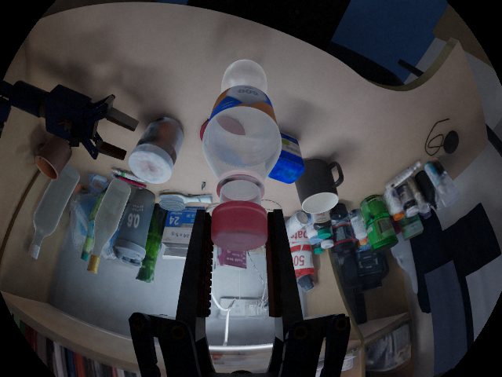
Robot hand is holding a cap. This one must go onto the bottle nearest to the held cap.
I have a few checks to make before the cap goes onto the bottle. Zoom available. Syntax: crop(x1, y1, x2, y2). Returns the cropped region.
crop(170, 160, 270, 260)
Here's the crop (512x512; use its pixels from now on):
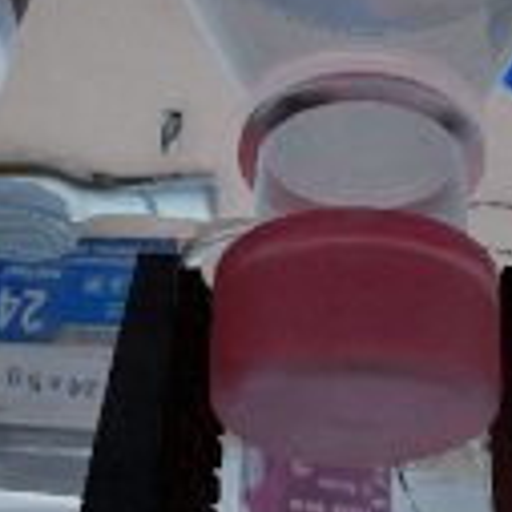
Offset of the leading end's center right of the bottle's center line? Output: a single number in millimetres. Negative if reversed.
0
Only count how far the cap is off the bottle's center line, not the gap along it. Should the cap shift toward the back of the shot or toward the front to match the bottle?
Toward the back
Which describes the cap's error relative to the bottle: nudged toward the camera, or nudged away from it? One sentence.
It's nudged toward the camera.
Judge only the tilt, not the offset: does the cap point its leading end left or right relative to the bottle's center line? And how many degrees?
left, 1°
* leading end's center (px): (356, 283)
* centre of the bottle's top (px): (359, 265)
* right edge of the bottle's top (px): (469, 267)
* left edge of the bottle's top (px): (249, 262)
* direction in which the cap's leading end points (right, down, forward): [-0.02, -0.79, 0.62]
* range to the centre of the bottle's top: 11.4 cm
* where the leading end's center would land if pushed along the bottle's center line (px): (357, 244)
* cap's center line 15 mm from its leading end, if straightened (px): (354, 408)
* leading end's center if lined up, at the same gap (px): (358, 303)
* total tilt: 1°
